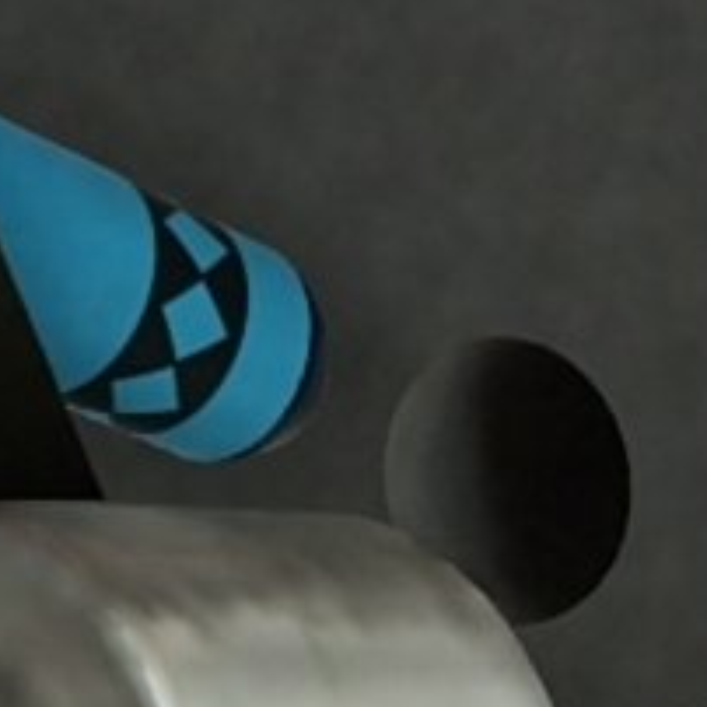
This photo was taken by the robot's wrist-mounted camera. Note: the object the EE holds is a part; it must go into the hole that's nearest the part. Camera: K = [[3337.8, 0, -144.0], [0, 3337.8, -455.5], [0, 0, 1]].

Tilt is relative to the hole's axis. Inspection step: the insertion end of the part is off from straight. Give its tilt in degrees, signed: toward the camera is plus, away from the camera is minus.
8°

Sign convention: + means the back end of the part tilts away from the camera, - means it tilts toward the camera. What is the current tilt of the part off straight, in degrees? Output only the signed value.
+8

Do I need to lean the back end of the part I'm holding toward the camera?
Yes.

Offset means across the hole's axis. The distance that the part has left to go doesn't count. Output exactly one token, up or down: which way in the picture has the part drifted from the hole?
up

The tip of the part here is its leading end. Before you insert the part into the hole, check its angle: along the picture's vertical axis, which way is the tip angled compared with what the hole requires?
Down
